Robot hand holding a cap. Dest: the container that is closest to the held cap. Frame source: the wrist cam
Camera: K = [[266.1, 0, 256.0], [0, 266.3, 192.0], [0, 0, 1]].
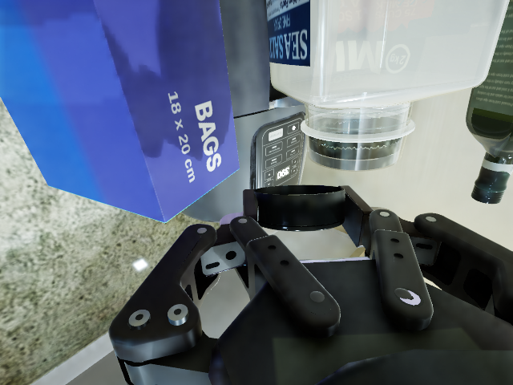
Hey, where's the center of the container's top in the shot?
x=351, y=153
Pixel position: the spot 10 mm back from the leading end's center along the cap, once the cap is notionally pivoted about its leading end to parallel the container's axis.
x=297, y=203
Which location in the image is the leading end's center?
x=297, y=189
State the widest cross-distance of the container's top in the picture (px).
94
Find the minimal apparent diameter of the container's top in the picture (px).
32
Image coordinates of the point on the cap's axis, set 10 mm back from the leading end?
x=297, y=205
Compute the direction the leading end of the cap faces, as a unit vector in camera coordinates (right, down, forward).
[-0.03, -0.99, -0.12]
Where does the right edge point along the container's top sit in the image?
x=400, y=153
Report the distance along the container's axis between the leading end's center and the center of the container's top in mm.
22 mm
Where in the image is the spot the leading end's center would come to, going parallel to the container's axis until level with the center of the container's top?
x=297, y=155
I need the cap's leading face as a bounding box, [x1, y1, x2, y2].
[252, 184, 344, 195]
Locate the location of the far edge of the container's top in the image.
x=348, y=139
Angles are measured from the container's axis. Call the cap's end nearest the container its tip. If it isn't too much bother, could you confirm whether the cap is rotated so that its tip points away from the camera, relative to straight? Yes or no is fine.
Yes
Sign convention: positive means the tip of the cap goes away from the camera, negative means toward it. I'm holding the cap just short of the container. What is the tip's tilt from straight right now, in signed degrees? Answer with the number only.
22
